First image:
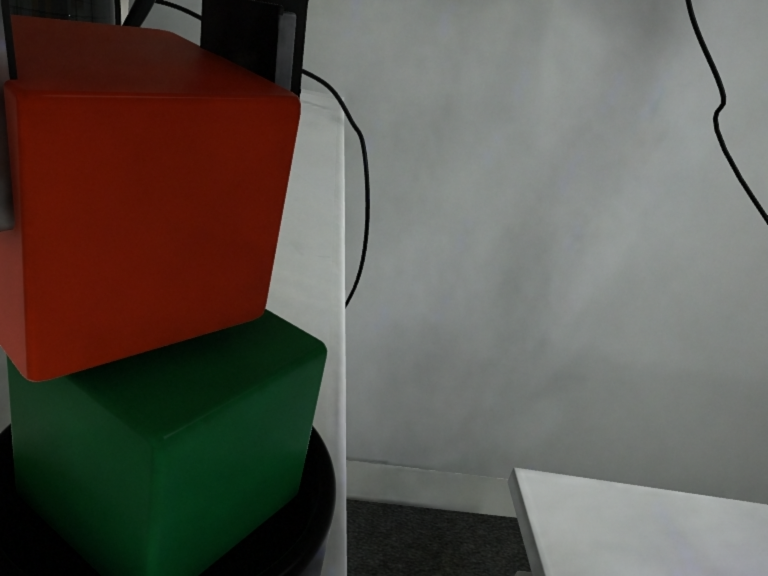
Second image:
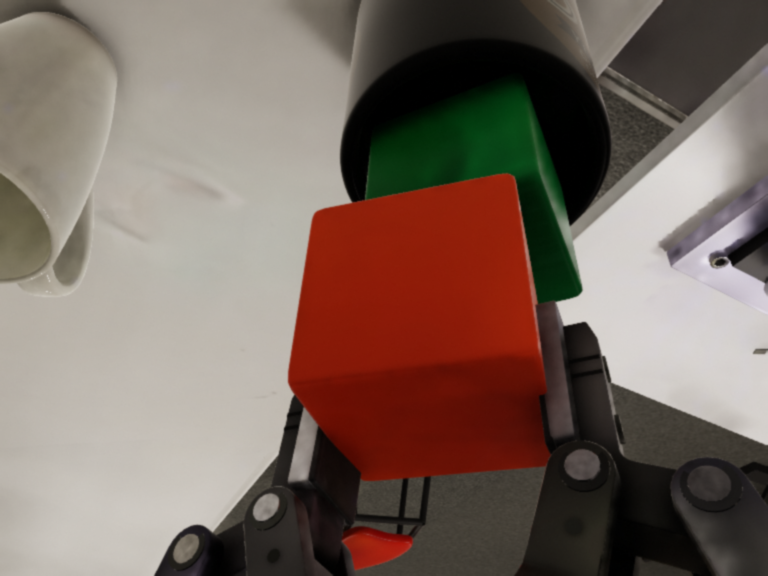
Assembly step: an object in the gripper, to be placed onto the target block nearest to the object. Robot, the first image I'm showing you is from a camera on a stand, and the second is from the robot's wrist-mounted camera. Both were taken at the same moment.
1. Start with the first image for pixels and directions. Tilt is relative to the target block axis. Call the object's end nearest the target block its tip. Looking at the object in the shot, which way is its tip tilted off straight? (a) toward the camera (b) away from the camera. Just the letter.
b

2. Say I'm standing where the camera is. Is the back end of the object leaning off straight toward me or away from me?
Toward

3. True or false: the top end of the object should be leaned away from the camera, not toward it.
True

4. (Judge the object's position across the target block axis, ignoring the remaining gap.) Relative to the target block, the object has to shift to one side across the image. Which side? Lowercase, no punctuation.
right

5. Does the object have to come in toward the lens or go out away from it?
in

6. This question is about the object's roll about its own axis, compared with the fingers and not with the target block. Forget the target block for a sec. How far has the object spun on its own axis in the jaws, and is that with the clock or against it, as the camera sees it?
7 degrees with the clock

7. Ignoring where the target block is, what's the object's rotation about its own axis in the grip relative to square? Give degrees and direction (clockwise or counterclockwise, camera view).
7° clockwise

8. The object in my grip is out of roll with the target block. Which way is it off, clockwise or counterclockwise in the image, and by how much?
Clockwise, by 9°.
